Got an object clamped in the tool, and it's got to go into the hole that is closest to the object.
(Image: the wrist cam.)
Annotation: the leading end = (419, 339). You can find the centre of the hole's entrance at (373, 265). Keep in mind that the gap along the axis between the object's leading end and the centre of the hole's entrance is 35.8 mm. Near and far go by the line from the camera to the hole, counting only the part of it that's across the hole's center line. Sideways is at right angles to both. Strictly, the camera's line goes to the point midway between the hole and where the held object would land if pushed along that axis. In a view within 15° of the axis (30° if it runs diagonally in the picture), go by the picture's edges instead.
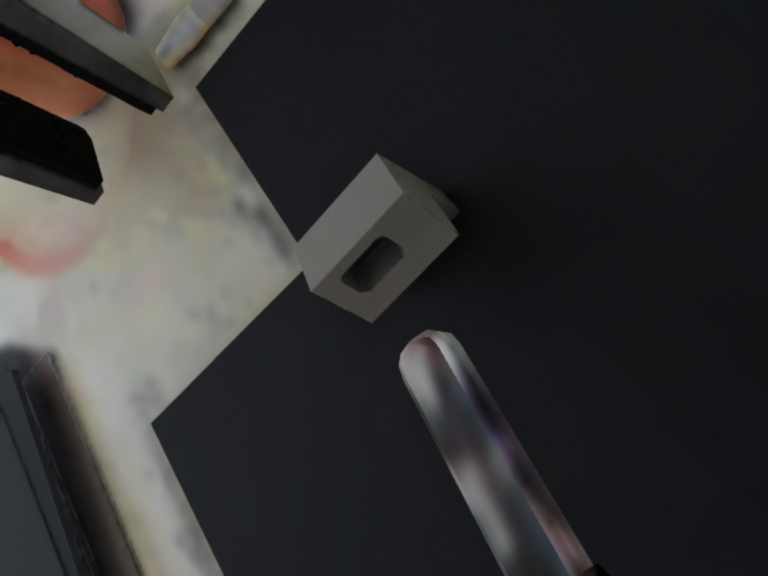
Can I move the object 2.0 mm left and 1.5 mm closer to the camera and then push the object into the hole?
No. Swing the object's tail end 15° closer to the camera, pivoting on its leading end. Twist it 8° clockwise, as seen from its tail end. Then make that move, and slide it straight in.
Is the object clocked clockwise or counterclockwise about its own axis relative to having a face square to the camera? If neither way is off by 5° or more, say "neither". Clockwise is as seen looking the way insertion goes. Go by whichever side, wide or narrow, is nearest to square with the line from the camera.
Counterclockwise
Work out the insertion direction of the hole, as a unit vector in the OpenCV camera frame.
[-0.32, -0.61, 0.72]
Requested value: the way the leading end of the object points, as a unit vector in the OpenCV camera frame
[-0.41, -0.75, 0.52]
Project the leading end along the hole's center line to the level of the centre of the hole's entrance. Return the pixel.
(380, 266)
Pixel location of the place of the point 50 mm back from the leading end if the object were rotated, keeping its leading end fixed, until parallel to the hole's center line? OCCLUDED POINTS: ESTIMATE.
(499, 490)
